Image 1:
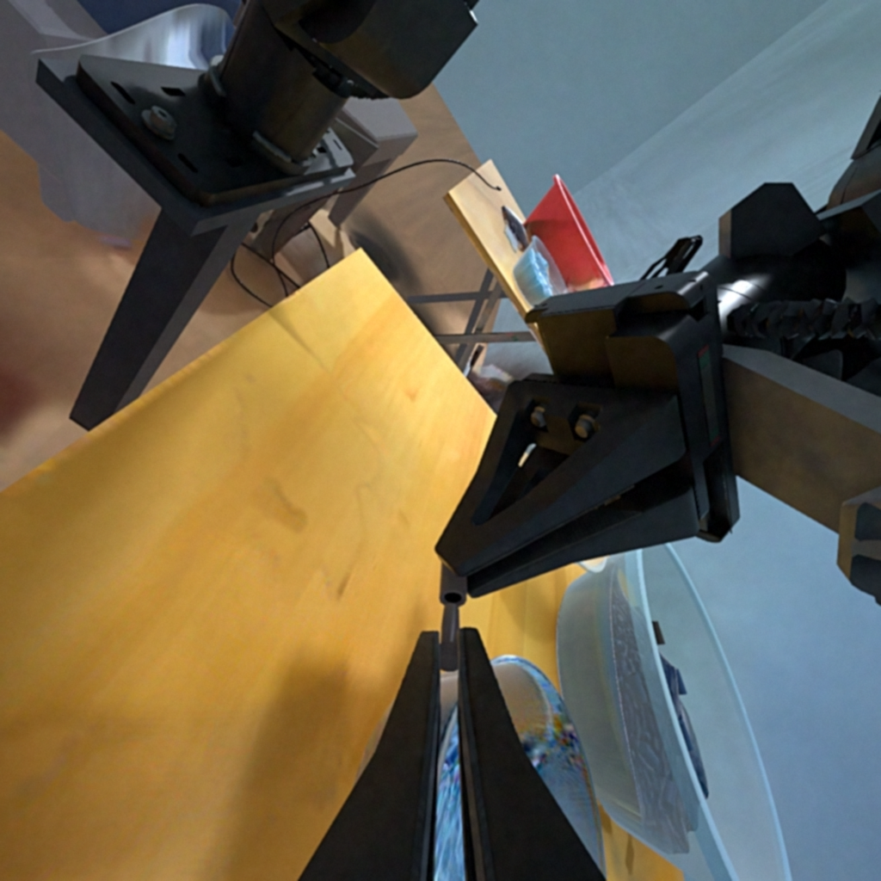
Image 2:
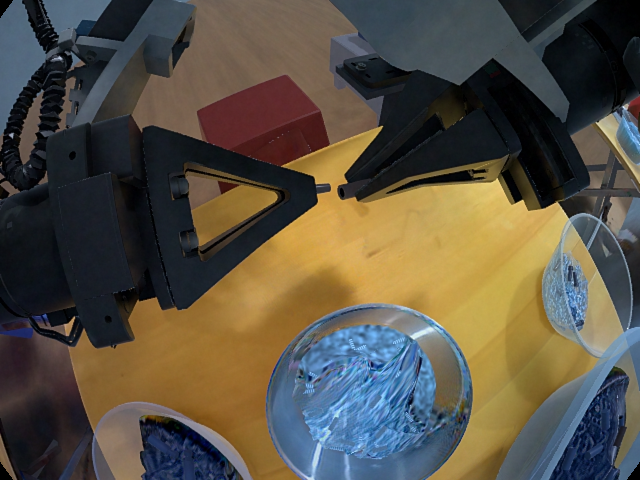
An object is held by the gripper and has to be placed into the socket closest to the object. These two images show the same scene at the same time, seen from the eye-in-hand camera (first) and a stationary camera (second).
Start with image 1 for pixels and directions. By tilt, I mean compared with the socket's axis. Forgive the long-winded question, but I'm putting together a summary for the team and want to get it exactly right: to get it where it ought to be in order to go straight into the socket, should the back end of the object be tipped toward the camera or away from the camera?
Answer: Away
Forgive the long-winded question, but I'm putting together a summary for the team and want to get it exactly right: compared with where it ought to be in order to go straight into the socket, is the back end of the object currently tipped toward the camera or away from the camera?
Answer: Toward
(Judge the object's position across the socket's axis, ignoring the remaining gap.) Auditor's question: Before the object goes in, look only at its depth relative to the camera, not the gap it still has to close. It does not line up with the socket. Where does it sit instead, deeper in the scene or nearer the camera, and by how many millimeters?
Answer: Nearer the camera, 4.1 mm
